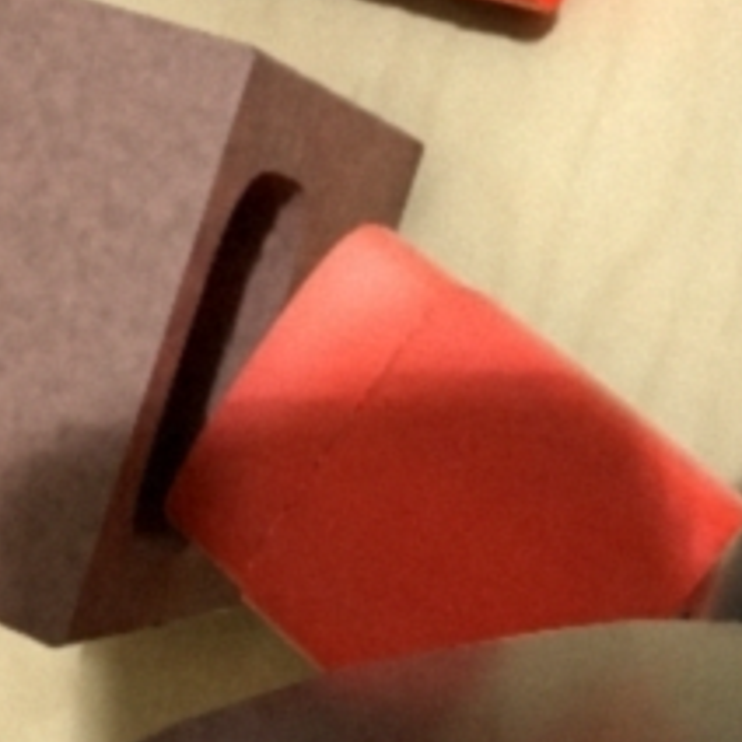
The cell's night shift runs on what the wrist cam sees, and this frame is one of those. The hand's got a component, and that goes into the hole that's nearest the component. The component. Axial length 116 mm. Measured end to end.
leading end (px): (280, 373)
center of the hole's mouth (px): (222, 366)
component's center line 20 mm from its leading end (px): (410, 483)
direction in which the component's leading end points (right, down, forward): [-0.72, -0.56, 0.41]
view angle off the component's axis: 66.4 degrees
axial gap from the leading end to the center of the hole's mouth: 0.68 cm
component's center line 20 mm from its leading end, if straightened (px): (442, 431)
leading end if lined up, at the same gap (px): (275, 385)
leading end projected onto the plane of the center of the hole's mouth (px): (228, 354)
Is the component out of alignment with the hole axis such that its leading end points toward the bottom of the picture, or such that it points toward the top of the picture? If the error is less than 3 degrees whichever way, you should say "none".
up
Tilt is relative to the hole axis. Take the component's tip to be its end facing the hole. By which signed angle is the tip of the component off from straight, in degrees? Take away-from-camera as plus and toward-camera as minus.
+3.2°
